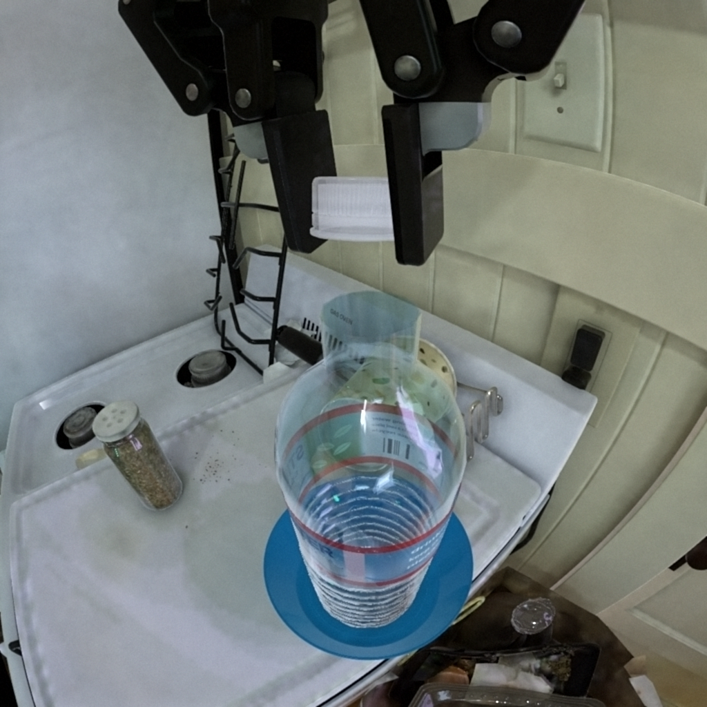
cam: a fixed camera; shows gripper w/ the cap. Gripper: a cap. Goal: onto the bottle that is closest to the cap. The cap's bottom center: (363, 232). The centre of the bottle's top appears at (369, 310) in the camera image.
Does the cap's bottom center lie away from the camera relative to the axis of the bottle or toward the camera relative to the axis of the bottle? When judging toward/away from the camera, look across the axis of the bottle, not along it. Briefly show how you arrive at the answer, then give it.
Bottom at (363, 232), bottle at (369, 310)
Gap along the axis ≈ 15.1 mm
Pushed straight on, it lands at (365, 283)
Its miss has a component of 26.7 px away from the camera
Scale that way ≈ 1.58 px/mm
Offset = 26.7 / 1.58 = 16.9 mm
Final answer: Away
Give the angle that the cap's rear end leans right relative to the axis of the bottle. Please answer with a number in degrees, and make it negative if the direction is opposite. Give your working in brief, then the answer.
Bottom at (363, 232)
10 mm back along its center line: (364, 195)
If it were straight, that would be at (362, 195)
The difference has a component of 1.6 px right
At about 3.86 px/mm, that's 1.6 / 3.86 = 0.4 mm
Its rear end leans asin(0.4 / 10) = 2° that way, so its bottom points left
Final answer: 2
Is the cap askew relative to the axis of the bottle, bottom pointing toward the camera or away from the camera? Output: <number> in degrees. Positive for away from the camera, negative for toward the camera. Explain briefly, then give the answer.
If it were straight, the cap would be seen about 76° from end-on
It's seen about 81° from end-on
Its rear end leans 81 - 76 = 5° away from the camera, so its bottom points toward the camera
Final answer: -5
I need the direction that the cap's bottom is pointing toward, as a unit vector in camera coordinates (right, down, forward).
[-0.01, 0.87, 0.48]
